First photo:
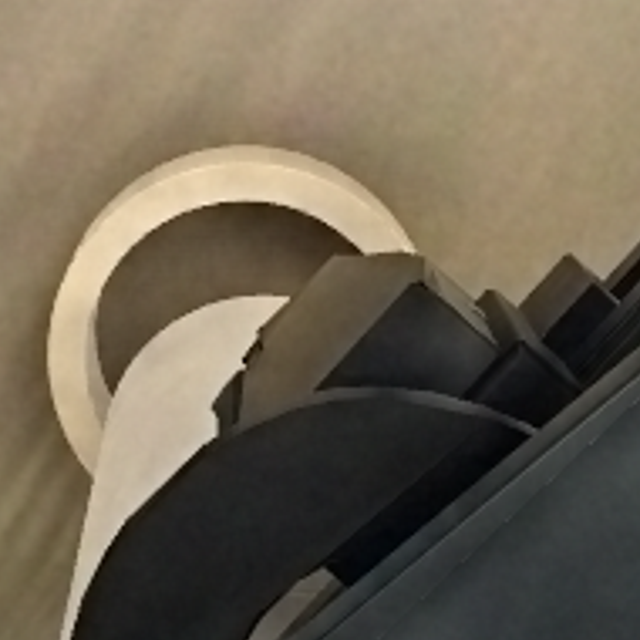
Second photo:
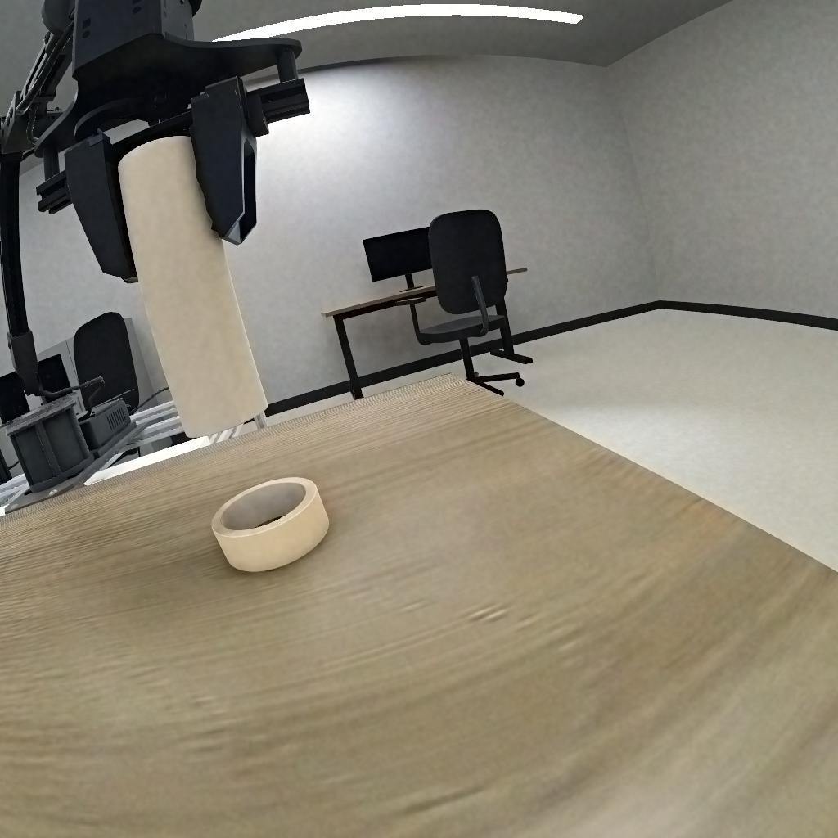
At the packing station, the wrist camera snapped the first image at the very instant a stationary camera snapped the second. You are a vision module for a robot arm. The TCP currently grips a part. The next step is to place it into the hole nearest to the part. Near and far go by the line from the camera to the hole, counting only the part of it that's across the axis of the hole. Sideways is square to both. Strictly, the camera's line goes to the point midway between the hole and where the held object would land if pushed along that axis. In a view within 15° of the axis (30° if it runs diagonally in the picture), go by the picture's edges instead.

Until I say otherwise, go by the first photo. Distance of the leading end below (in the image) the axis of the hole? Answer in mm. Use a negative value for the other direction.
2
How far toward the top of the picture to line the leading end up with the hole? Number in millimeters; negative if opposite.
2
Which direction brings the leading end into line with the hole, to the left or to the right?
left
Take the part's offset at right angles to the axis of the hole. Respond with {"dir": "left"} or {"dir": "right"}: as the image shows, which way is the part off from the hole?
{"dir": "right"}
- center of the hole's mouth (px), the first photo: (244, 357)
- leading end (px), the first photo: (263, 452)
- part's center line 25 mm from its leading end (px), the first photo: (266, 527)
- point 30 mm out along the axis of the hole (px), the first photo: (241, 423)
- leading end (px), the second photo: (226, 419)
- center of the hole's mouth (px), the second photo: (262, 504)
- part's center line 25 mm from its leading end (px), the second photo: (202, 346)
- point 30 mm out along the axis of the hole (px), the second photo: (232, 425)
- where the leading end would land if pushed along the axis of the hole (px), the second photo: (261, 507)
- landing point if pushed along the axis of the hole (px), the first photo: (263, 376)
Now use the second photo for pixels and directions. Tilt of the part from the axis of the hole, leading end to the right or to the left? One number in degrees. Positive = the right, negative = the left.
0
